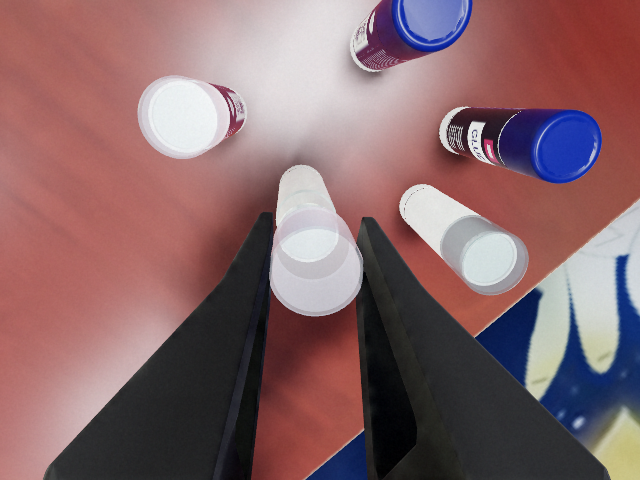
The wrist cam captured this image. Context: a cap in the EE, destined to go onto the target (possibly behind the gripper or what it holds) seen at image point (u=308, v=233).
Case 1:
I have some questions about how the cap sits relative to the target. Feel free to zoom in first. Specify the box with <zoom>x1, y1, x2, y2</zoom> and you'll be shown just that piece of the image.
<zoom>210, 150, 370, 310</zoom>
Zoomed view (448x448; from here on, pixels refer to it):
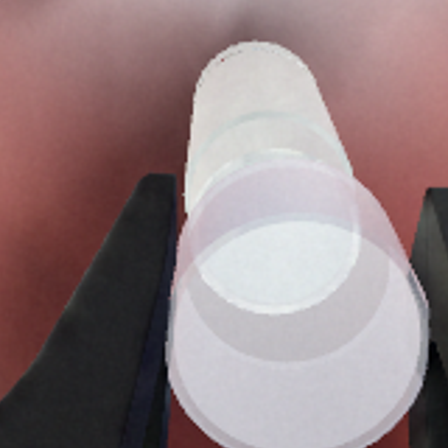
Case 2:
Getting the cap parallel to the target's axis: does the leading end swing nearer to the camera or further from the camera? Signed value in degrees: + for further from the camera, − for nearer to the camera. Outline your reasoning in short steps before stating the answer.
Leading end at (287, 266)
20 mm back along its center line: (296, 328)
If it were straight, that would be at (298, 333)
The difference has a component of 5.9 px nearer to the camera
At about 9.62 px/mm, that's 5.9 / 9.62 = 0.6 mm
Its rear end leans asin(0.6 / 20) = 2° that way, so its leading end points further from the camera
Answer: -2
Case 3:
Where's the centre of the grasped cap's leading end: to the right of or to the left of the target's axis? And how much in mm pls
right, 0.8 mm
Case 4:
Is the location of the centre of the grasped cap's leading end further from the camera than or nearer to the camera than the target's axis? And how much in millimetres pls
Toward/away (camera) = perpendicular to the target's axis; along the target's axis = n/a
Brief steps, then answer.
Leading end at (287, 266), target at (275, 234)
Gap along the axis ≈ 19.6 mm
Pushed straight on, it lands at (279, 217)
Its miss has a component of 15.8 px nearer to the camera
Scale that way ≈ 7.44 px/mm
Offset = 15.8 / 7.44 = 2.1 mm
Answer: nearer, 2.1 mm
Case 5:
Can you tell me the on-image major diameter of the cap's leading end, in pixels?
223 px
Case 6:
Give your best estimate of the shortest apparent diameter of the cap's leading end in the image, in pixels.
212 px
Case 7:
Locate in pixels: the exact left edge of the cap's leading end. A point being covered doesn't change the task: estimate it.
(177, 283)
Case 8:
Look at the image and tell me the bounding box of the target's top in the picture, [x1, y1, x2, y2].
[189, 149, 362, 314]
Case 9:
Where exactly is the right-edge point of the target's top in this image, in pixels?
(362, 220)
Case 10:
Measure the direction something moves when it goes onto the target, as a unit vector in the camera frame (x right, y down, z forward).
[-0.07, -0.31, 0.95]
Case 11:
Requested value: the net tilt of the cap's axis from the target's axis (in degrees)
2°
